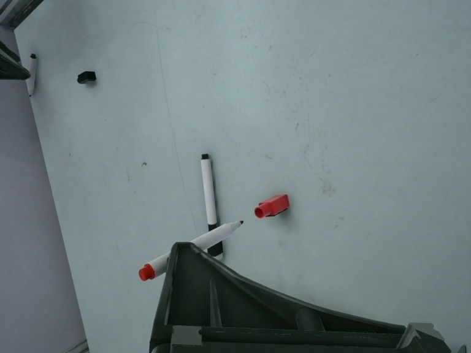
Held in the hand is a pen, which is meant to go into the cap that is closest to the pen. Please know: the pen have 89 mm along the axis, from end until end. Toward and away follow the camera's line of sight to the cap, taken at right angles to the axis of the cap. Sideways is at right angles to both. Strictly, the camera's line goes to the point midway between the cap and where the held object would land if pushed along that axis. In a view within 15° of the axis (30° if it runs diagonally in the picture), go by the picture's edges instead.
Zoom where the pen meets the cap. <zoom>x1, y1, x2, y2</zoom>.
<zoom>190, 170, 290, 270</zoom>
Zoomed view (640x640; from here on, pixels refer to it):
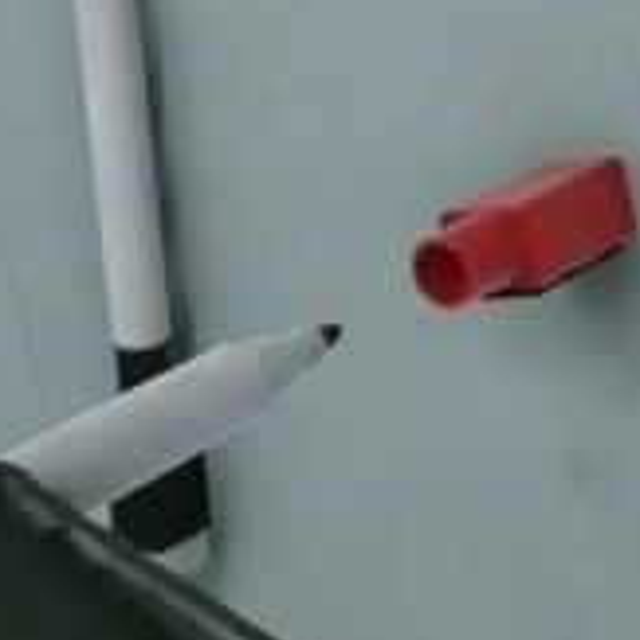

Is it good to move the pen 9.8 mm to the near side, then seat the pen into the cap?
Yes. It's already straight, so go ahead.

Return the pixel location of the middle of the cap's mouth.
[441, 274]

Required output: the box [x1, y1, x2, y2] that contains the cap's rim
[415, 244, 467, 303]

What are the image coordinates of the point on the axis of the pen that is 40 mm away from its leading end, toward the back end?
[101, 456]

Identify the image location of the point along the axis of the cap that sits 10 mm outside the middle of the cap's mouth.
[390, 300]

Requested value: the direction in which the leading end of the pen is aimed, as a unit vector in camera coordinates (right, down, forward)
[0.63, -0.22, 0.75]

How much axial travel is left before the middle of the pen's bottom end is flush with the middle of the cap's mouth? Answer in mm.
9.9 mm

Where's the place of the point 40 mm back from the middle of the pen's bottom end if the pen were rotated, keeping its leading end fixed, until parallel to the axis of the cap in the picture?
[97, 455]

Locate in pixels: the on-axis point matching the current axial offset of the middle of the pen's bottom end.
[391, 300]

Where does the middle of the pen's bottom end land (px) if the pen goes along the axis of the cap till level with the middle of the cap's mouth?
[388, 303]
